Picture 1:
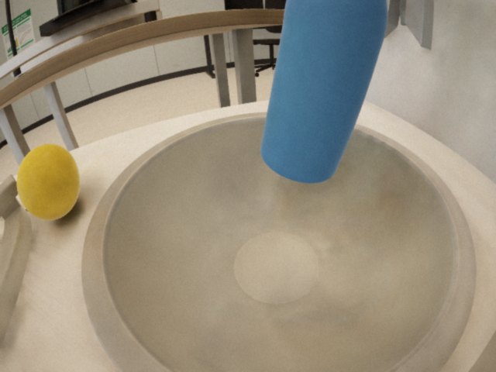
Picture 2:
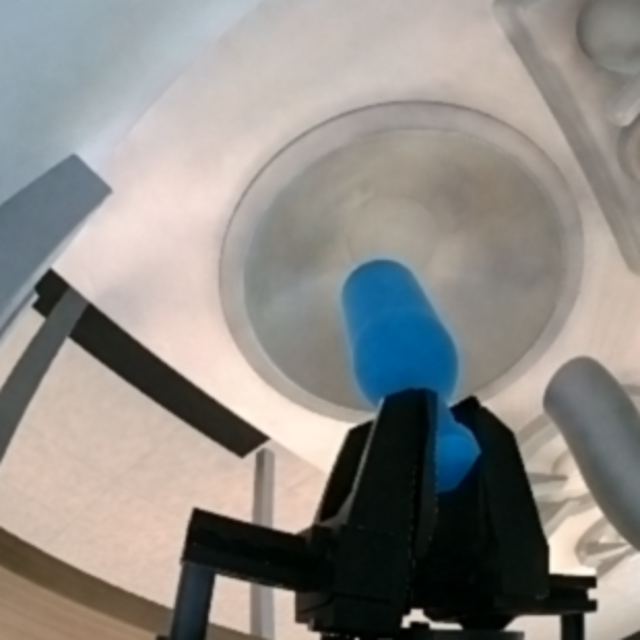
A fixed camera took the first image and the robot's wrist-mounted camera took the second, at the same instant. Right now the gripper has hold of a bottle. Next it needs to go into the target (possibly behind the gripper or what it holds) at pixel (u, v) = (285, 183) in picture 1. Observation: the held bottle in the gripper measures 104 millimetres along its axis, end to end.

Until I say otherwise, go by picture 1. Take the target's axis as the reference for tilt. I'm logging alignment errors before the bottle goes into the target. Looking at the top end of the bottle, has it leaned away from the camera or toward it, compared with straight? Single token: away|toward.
toward

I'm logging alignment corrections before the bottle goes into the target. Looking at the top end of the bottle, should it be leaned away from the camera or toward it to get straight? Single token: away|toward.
away

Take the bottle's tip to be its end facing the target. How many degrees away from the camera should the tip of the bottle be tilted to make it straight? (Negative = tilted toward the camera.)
-3°

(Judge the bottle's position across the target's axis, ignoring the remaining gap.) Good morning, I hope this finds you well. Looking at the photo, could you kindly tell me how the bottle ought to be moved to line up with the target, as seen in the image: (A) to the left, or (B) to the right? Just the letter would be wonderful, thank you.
A

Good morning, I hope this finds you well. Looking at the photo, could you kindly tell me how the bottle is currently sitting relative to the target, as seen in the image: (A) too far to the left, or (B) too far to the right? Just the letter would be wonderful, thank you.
B

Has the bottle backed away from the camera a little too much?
Yes

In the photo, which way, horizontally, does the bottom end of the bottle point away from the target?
Left

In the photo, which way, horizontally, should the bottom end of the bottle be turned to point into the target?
Right
